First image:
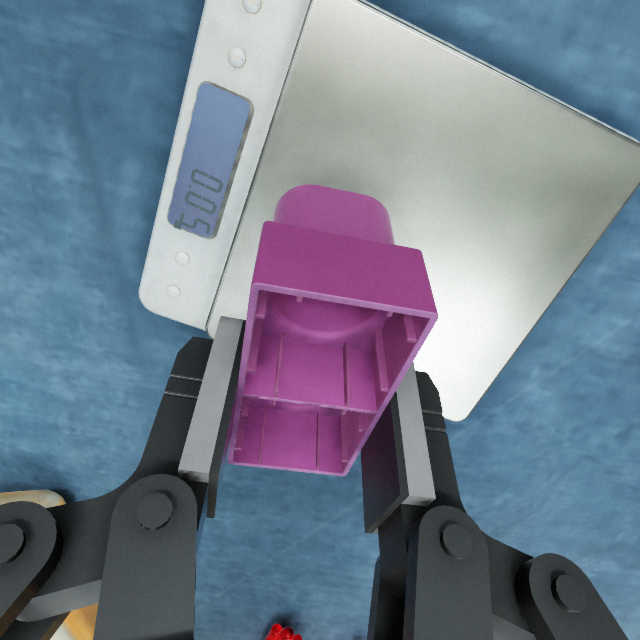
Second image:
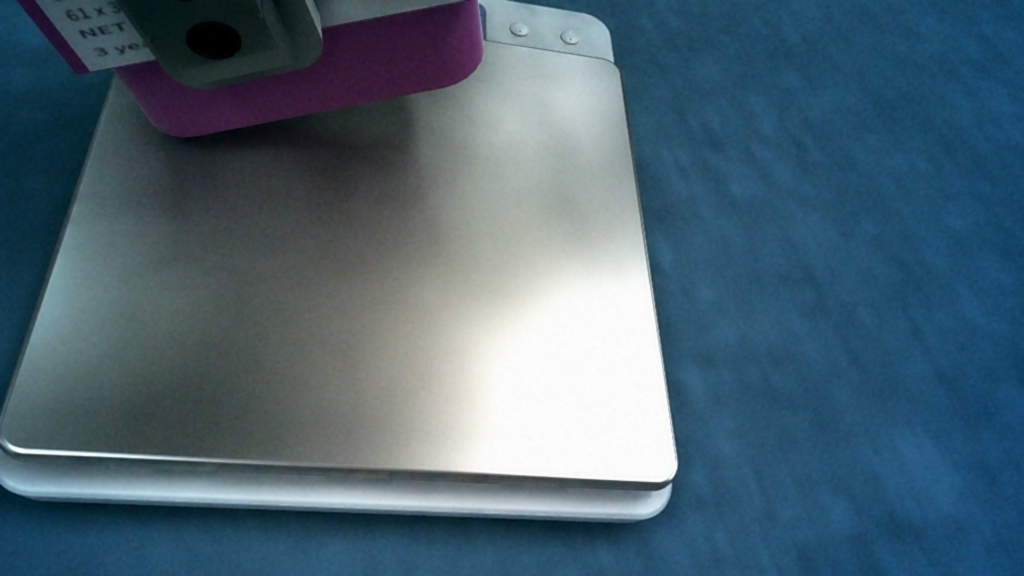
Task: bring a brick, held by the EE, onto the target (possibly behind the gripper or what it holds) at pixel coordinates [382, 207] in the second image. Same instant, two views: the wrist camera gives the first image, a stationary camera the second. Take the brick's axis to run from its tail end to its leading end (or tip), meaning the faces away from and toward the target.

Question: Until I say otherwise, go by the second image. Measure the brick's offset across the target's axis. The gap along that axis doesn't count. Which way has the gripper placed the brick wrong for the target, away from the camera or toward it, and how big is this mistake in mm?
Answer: Away from the camera, 23.6 mm.
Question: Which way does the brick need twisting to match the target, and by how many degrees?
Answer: Clockwise, 10°
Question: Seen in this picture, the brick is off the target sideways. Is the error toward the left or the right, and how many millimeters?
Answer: Toward the left, 13.8 mm
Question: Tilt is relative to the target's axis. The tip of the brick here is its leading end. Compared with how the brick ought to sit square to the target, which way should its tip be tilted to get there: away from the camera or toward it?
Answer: Toward it
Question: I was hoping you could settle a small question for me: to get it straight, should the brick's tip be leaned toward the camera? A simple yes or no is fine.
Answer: Yes
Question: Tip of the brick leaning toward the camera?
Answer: No
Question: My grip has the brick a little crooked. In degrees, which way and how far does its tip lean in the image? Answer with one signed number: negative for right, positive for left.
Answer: -16°
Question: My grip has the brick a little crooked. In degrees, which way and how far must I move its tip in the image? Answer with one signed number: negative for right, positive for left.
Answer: 16°
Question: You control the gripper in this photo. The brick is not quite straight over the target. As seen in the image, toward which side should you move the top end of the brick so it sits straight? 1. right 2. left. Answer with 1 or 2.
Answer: 1
